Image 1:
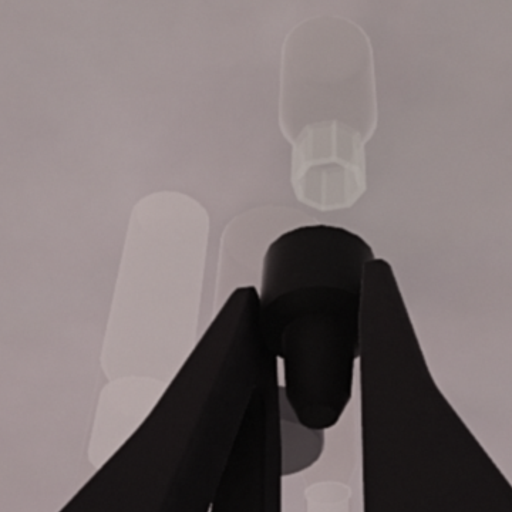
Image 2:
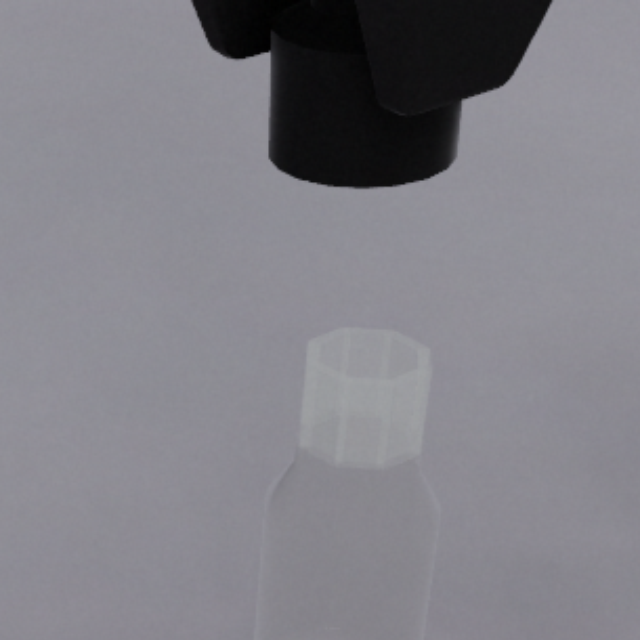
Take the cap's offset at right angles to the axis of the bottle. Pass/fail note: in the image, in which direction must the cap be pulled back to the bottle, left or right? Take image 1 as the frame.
Right
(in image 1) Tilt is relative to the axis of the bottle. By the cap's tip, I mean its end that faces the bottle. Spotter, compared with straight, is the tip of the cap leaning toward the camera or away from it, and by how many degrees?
Away from the camera, 3°
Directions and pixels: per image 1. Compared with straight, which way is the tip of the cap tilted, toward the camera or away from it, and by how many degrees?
Away from the camera, 3°
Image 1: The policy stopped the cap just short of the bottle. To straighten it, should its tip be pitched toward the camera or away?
Its tip should be pitched toward the camera.
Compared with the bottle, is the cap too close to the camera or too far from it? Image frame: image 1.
Too close
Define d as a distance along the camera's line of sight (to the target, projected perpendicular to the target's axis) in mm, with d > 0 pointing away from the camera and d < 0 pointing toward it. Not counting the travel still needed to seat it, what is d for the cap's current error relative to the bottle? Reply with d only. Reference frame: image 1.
-5
